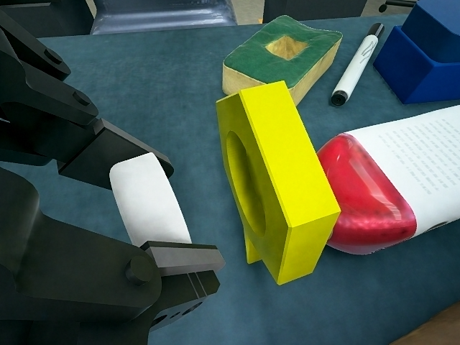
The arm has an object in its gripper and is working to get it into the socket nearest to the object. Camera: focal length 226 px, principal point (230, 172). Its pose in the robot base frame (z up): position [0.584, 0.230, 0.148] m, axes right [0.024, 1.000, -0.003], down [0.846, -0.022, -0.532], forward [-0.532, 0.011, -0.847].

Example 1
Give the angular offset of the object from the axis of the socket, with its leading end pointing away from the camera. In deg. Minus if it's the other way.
12.0
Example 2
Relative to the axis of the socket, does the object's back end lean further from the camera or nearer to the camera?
nearer
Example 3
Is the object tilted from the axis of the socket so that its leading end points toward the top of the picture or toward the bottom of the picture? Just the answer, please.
up
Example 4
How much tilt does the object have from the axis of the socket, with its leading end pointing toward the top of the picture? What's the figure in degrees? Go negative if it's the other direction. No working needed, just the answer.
6.2
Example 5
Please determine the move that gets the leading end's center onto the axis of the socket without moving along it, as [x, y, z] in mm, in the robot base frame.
[-0.1, 0.0, 0.1]
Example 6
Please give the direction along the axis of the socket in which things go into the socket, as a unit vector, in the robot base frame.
[-0.29, 0.96, 0.00]
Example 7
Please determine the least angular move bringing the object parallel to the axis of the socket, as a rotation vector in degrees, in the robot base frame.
[7, 2, -11]
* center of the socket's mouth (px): (243, 184)
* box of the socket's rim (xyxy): [226, 130, 265, 237]
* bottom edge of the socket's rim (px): (258, 236)
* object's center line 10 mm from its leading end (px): (144, 216)
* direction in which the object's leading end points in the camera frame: [0.86, -0.34, 0.37]
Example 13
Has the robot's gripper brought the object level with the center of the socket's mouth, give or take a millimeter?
no
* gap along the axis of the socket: 28.1 mm
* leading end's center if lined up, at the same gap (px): (171, 205)
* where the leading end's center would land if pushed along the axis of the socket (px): (243, 184)
